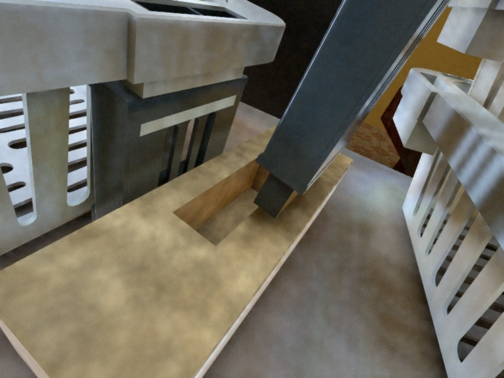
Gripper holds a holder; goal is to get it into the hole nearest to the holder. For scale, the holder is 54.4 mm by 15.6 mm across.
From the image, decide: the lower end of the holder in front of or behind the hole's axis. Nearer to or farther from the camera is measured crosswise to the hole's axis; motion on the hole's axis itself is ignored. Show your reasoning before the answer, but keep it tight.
Lower end at [286, 188], hole at [245, 189]
Gap along the axis ≈ 2.0 mm
Pushed straight in, it lands at [284, 192]
Its miss has a component of 12.5 px away from the viewer
Scale that way ≈ 1.6 px/mm
Offset = 12.5 / 1.6 = 7.8 mm
So: behind
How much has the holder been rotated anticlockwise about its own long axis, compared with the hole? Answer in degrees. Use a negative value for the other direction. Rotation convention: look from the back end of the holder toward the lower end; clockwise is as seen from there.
+1
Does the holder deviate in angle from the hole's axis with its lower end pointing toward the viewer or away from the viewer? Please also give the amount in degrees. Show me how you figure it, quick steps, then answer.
If it were straight, the holder would be seen about 55° from end-on
It's seen about 58° from end-on
Its back end leans 58 - 55 = 3° away from the viewer, so its lower end points toward the viewer
So: toward, 3°
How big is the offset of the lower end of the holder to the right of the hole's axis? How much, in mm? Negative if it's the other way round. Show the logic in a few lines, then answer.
Lower end at [286, 188], hole at [245, 189]
Gap along the axis ≈ 2.0 mm
Pushed straight in, it lands at [284, 192]
Its miss has a component of 37.5 px to the right
Scale that way ≈ 2.65 px/mm
Offset = 37.5 / 2.65 = 14.2 mm
So: +14.2
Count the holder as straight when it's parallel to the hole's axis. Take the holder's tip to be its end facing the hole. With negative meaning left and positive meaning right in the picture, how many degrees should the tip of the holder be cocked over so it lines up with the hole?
6°
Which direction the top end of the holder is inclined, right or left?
It is inclined to the right.
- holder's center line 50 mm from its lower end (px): [370, 59]
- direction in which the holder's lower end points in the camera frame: [-0.39, 0.72, 0.58]
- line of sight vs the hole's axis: 51°
